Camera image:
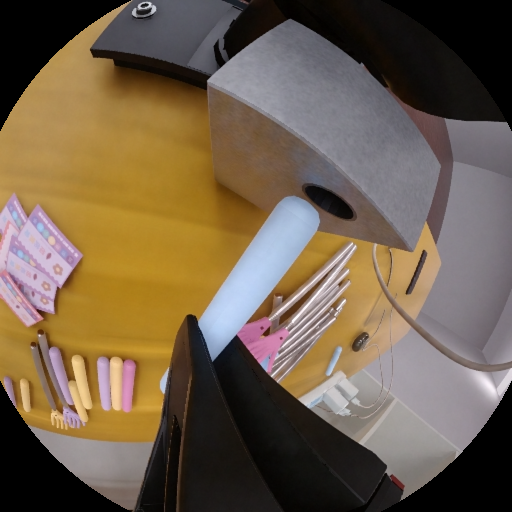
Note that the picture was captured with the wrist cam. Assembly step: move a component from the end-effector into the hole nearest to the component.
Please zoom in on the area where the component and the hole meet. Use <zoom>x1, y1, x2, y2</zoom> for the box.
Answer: <zoom>180, 120, 430, 370</zoom>
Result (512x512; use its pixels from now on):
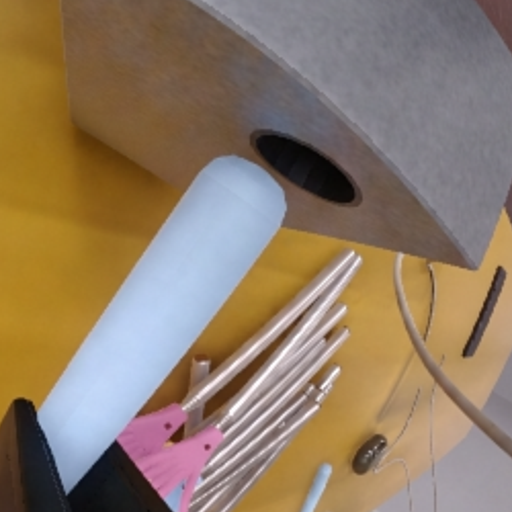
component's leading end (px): (261, 169)
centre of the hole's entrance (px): (305, 170)
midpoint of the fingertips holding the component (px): (32, 456)
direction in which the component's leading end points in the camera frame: [0.56, -0.79, -0.24]
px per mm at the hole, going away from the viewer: 2.3
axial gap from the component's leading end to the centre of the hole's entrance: 4 mm
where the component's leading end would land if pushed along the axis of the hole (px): (273, 148)

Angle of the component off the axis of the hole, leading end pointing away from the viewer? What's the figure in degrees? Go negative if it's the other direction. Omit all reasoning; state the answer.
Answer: -9

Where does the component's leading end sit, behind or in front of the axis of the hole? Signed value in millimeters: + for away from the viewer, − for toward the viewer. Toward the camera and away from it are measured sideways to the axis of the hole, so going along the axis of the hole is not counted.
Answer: -1

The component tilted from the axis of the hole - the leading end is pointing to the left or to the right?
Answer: right

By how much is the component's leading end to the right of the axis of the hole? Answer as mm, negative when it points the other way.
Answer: -5
